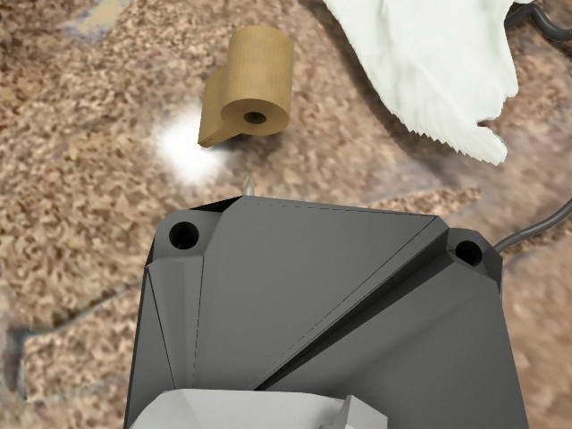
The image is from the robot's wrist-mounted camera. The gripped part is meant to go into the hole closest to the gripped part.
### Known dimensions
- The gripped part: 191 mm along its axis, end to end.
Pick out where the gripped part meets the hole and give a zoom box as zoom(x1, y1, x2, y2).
zoom(190, 110, 310, 230)
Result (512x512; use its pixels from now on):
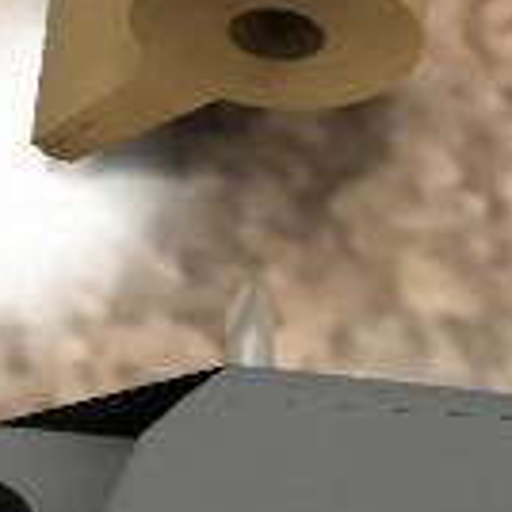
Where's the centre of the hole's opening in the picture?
[276, 35]
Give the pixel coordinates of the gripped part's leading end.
[251, 281]
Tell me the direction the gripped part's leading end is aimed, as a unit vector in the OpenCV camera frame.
[-0.03, -0.79, 0.61]
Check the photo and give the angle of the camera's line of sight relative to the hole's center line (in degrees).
59
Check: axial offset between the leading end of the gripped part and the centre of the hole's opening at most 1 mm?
No
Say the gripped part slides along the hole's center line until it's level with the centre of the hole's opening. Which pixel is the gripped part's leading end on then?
[271, 70]
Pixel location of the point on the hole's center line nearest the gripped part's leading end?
[256, 251]
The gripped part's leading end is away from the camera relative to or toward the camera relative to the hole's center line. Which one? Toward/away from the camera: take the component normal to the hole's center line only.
Away
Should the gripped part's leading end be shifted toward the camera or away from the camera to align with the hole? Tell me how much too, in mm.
7.2 mm toward
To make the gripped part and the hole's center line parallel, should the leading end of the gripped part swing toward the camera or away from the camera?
Toward
